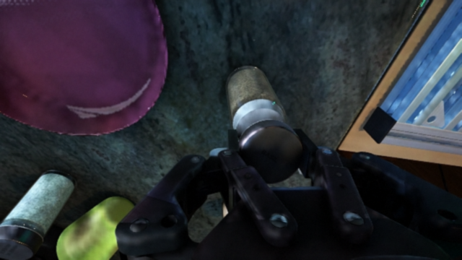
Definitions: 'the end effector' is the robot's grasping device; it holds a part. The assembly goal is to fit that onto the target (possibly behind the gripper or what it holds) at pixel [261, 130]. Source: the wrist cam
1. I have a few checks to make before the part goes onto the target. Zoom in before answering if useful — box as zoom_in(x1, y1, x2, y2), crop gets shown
zoom_in(190, 80, 310, 200)
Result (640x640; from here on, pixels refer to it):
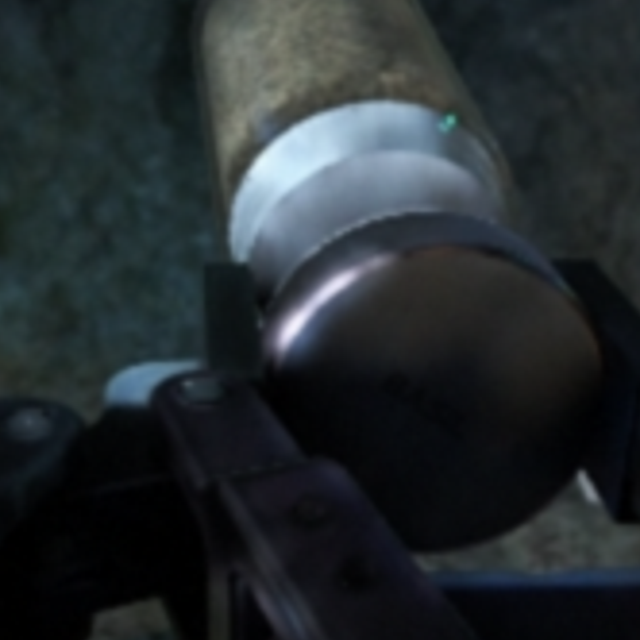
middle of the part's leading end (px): (414, 363)
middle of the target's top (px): (380, 267)
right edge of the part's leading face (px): (571, 308)
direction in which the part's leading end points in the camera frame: [-0.07, -0.35, 0.93]
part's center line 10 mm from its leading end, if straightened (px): (430, 413)
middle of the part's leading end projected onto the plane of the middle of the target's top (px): (398, 311)
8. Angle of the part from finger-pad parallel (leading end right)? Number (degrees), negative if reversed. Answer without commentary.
-3
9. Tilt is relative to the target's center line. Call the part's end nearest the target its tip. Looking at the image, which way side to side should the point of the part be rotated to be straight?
Right
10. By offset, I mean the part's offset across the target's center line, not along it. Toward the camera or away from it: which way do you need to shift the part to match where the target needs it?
Toward
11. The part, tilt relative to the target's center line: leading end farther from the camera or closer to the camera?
farther
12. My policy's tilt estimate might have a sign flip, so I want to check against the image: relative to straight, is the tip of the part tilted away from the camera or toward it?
The tip is tilted away from the camera.
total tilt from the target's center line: 15°
